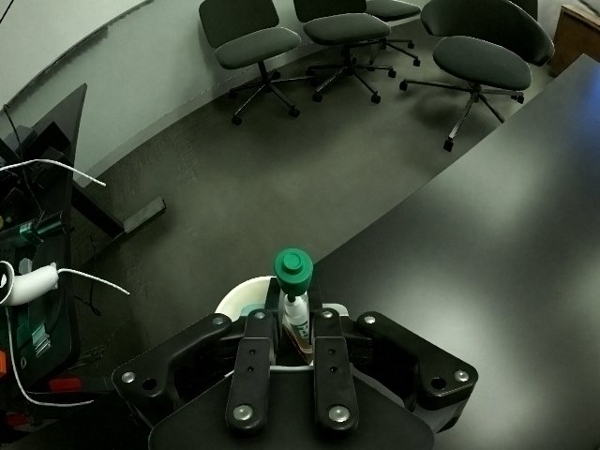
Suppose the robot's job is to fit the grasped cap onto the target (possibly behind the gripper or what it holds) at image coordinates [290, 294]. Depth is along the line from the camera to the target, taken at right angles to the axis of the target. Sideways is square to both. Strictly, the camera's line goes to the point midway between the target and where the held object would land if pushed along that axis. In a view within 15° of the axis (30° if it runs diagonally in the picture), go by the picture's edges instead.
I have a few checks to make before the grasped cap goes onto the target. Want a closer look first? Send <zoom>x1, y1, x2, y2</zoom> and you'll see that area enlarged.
<zoom>250, 230, 350, 330</zoom>
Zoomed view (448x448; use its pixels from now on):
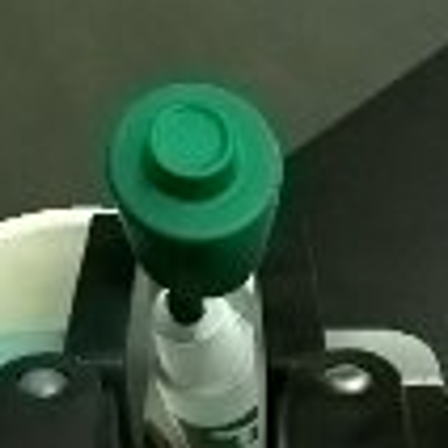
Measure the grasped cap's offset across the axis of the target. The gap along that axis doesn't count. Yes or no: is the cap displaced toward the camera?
Yes
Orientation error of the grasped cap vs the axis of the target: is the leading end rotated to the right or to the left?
Left
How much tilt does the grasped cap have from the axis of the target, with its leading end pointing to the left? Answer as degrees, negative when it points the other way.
9
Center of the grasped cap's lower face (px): (197, 237)
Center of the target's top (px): (179, 290)
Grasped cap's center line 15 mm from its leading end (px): (194, 186)
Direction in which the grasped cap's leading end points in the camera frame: [0.01, 0.56, 0.83]
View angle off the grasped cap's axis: 22 deg
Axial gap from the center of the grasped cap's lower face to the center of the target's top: 27.3 mm
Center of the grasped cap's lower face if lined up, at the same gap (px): (133, 219)
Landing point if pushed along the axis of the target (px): (236, 306)
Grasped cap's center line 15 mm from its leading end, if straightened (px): (171, 189)
